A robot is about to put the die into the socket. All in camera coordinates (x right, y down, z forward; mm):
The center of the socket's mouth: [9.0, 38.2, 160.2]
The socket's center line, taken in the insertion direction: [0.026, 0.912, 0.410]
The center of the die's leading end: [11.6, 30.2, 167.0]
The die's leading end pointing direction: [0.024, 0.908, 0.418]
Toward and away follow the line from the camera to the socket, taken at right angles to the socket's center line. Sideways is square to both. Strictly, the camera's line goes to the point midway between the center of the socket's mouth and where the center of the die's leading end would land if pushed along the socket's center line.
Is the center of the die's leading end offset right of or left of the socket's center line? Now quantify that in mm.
2 mm right
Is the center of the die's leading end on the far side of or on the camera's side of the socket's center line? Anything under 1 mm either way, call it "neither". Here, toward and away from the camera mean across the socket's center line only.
Far side
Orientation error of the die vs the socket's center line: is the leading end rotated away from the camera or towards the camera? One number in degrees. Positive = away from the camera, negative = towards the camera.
1
